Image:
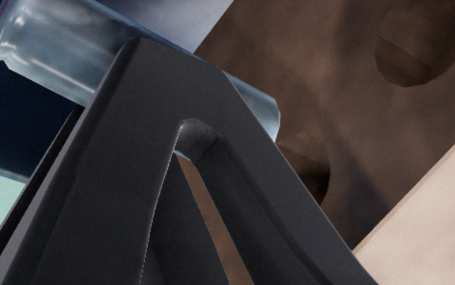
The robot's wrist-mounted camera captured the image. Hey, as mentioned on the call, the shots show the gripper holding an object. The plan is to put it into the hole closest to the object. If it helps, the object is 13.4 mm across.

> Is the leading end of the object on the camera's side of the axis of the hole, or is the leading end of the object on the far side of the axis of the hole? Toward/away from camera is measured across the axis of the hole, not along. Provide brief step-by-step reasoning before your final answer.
Leading end at (254,141), hole at (289,182)
Gap along the axis ≈ 16.6 mm
Pushed straight in, it lands at (332,176)
Its miss has a component of 36.8 px towards the camera
Scale that way ≈ 4.41 px/mm
Offset = 36.8 / 4.41 = 8.3 mm
So: Camera's side
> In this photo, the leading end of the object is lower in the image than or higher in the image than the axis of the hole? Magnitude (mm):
3.6 mm higher
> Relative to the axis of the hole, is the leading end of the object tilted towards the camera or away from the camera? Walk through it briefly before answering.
If it were straight, the object would be seen about 52° from end-on
It's seen about 66° from end-on
Its rear end leans 66 - 52 = 14° away from the camera, so its leading end points towards the camera
So: Towards
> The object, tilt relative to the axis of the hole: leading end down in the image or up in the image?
Down
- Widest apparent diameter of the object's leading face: 93 px
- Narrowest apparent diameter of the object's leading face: 38 px
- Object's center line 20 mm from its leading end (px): (136,78)
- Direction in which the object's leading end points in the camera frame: [0.85, 0.45, 0.26]
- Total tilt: 15°
